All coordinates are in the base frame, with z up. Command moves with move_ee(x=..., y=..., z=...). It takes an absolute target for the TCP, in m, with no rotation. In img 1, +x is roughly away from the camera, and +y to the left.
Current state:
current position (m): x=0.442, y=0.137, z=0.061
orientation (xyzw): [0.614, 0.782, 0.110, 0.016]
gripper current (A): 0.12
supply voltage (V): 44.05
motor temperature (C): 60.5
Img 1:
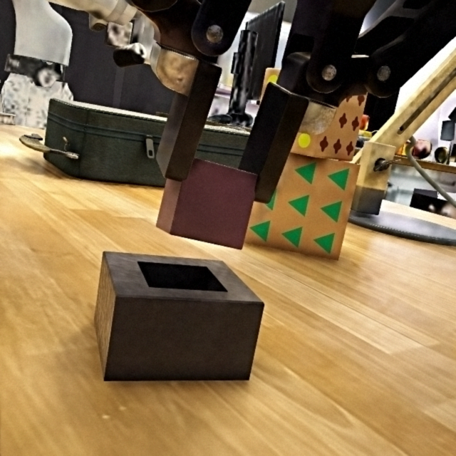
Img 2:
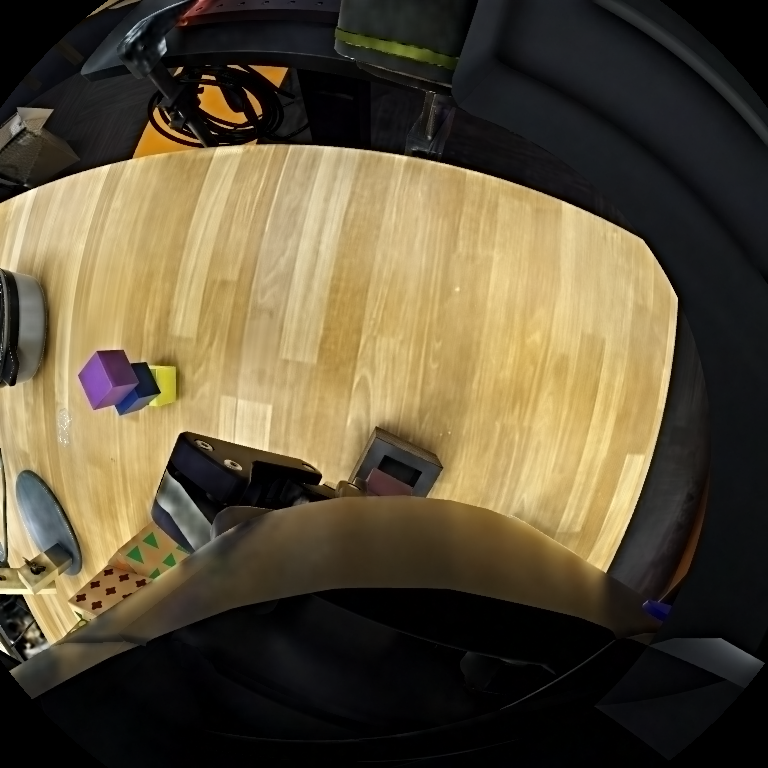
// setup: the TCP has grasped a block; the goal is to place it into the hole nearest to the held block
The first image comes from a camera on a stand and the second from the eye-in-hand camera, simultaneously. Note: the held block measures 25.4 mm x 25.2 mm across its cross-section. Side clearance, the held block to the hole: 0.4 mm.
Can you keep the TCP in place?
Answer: move_ee(x=0.442, y=0.137, z=0.061)
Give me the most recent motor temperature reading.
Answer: 60.5 C
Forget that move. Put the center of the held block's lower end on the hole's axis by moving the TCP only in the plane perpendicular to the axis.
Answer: move_ee(x=0.436, y=0.141, z=0.061)
